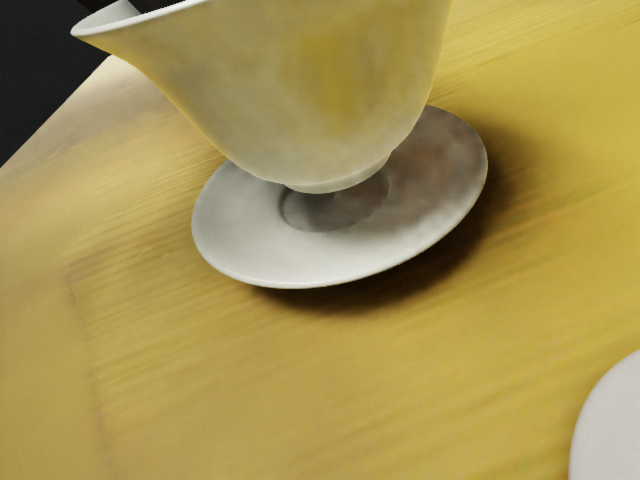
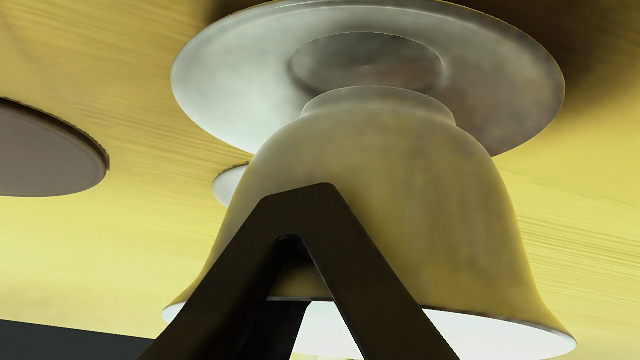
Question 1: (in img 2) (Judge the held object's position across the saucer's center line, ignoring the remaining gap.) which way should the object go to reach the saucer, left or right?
left
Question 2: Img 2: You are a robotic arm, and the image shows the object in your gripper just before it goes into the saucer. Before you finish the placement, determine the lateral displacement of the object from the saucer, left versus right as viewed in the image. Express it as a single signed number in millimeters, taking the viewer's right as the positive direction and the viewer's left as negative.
+3.2 mm
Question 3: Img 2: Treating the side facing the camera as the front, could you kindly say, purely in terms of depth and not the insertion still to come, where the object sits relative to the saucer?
Behind it
